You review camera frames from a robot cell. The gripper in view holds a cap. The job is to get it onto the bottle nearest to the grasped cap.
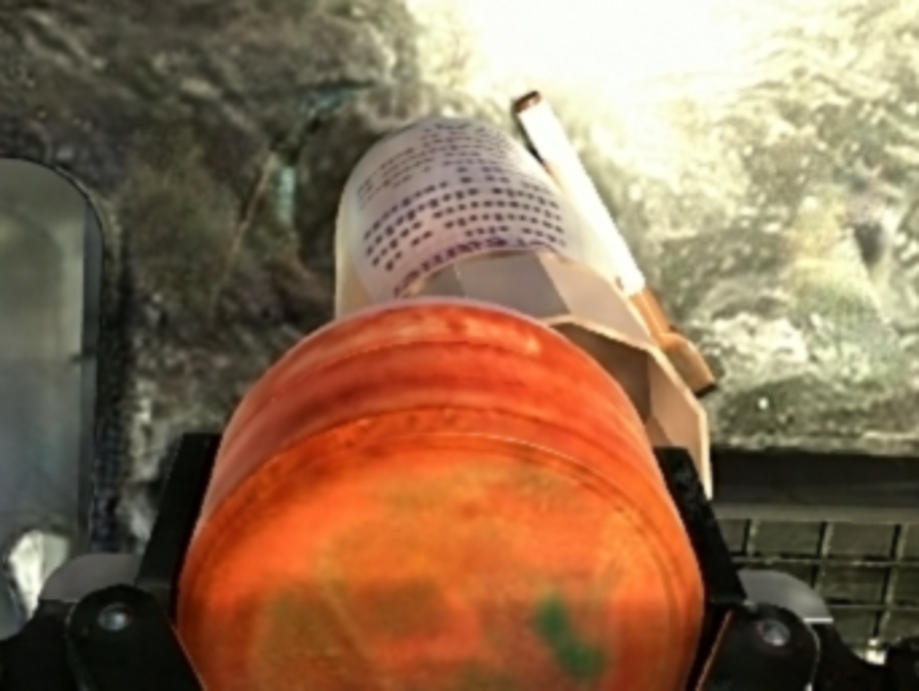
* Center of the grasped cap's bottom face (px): (433, 471)
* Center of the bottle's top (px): (540, 480)
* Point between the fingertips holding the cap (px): (431, 462)
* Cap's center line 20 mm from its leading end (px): (436, 554)
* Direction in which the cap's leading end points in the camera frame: [-0.03, -0.37, 0.93]
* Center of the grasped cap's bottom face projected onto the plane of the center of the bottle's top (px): (427, 436)
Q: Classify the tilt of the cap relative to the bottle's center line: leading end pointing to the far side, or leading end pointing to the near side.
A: Near side
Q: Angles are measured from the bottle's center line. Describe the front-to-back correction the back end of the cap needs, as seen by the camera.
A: Leaning toward the camera
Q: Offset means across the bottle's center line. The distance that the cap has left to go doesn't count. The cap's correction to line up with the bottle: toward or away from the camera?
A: Away
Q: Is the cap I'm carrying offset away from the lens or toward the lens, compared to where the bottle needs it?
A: It's offset toward the lens.
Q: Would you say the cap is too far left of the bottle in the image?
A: Yes
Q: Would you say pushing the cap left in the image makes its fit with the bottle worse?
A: Yes
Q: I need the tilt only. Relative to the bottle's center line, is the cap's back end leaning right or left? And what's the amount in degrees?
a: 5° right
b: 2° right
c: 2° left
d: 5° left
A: d
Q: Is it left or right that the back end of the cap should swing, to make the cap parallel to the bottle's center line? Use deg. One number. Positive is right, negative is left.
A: +5
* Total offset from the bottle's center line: 23 mm
